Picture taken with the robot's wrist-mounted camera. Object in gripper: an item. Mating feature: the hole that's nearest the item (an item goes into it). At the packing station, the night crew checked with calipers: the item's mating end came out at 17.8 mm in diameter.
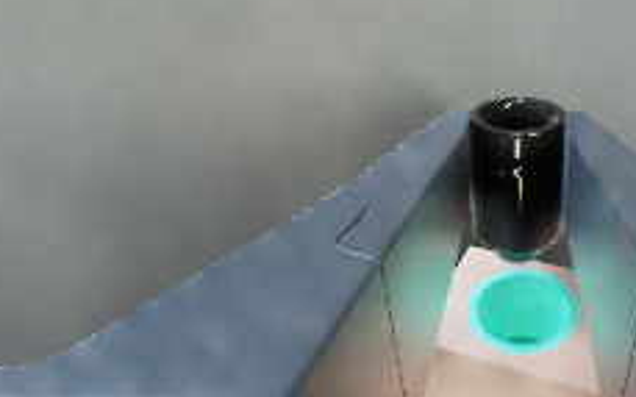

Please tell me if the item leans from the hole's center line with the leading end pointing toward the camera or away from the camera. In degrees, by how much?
4.3° toward
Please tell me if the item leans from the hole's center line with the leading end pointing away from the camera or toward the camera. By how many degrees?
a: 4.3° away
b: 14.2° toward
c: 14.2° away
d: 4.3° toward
d
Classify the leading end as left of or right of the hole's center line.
left
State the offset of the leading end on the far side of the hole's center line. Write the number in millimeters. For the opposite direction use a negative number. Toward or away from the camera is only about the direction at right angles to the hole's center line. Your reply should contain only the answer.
5.7
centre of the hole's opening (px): (522, 307)
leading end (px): (517, 250)
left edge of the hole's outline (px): (475, 306)
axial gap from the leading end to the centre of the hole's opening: 9.5 mm
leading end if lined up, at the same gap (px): (523, 270)
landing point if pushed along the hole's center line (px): (517, 286)
